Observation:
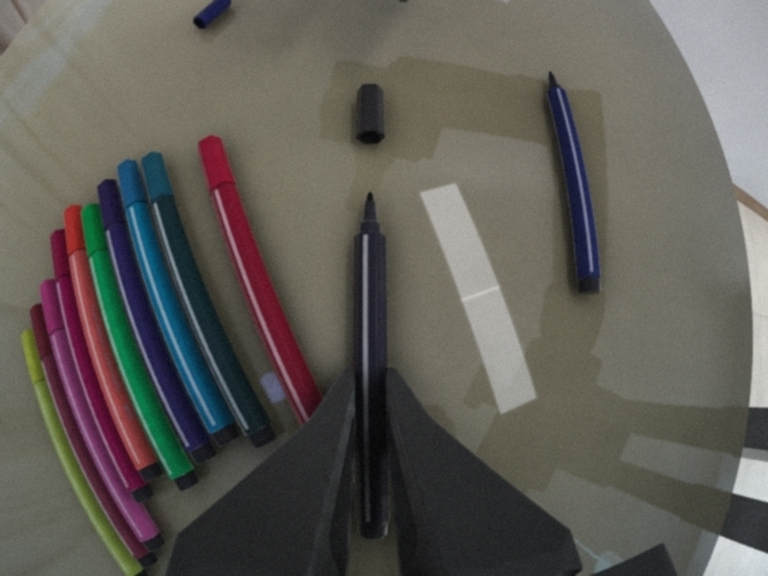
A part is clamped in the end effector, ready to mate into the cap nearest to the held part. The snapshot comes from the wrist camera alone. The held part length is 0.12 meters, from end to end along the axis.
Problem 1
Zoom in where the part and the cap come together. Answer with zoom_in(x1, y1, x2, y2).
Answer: zoom_in(290, 80, 480, 270)
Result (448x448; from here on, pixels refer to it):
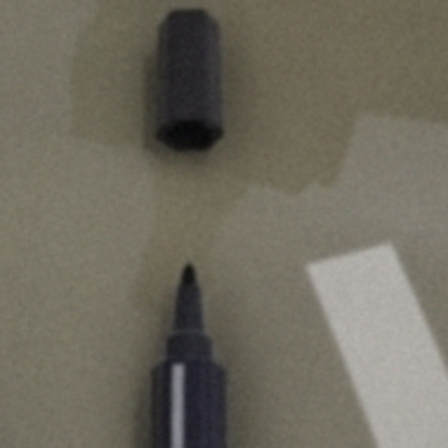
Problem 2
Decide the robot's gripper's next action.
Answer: It's lined up and straight, so slide it straight in.
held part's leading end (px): [188, 262]
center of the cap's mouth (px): [189, 135]
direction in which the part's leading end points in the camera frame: [-0.01, -0.97, 0.22]
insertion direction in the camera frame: [-0.02, -0.98, 0.20]
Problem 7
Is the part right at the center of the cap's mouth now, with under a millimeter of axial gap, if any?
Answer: no
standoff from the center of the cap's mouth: 25 mm
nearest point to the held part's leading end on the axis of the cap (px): [190, 264]
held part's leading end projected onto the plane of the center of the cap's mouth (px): [187, 132]
